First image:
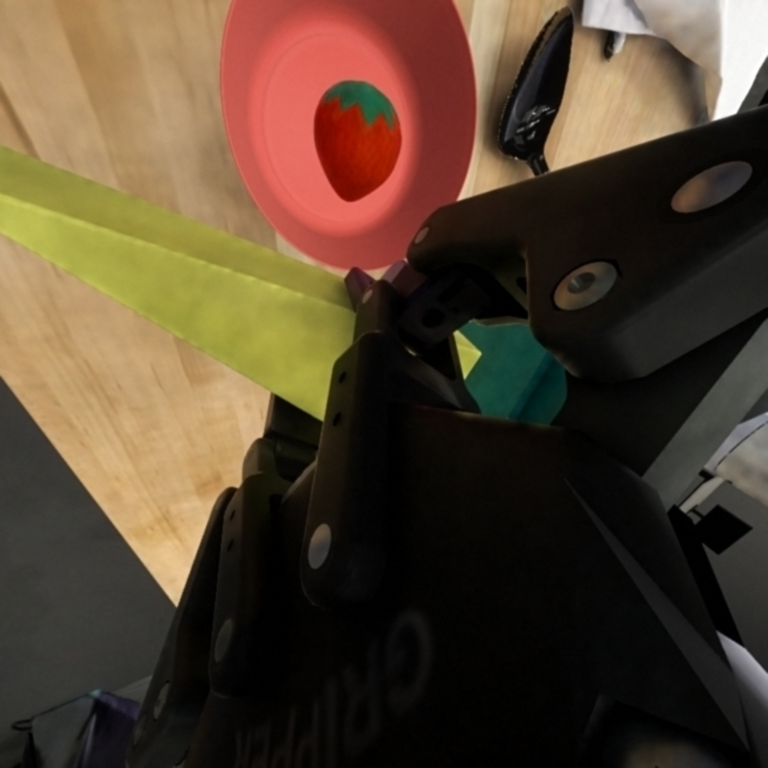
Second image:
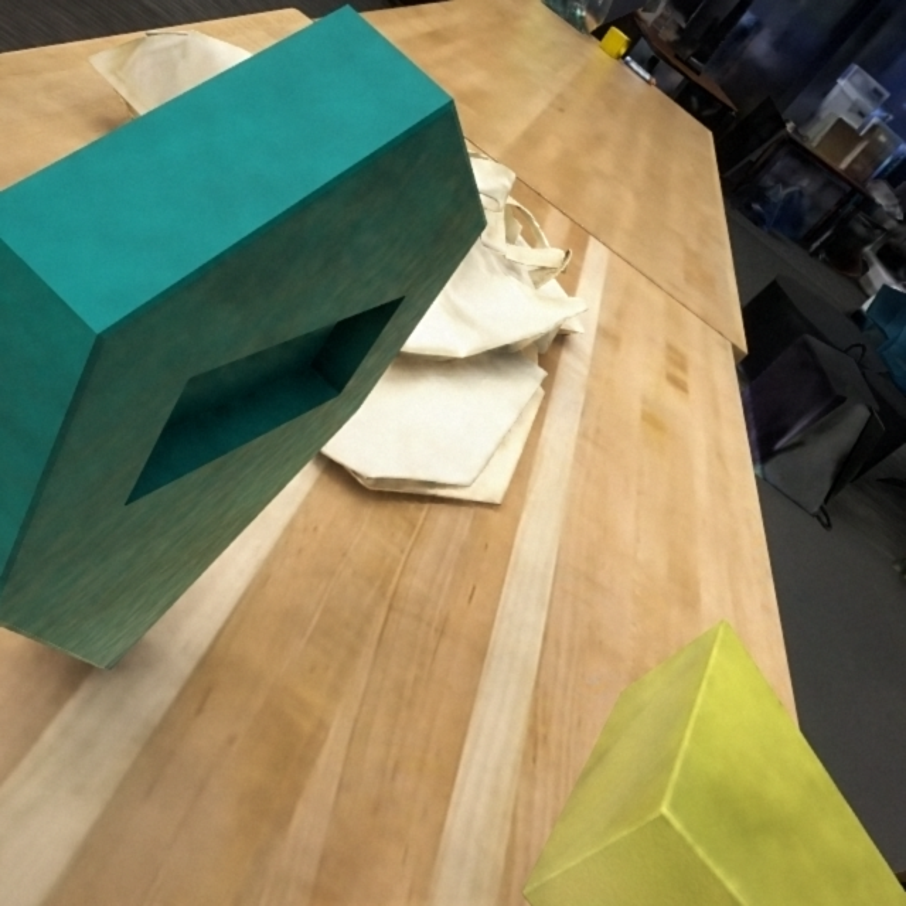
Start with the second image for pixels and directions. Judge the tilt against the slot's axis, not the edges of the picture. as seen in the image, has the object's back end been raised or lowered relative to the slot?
it's been lowered.
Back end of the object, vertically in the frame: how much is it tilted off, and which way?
3.9°, down
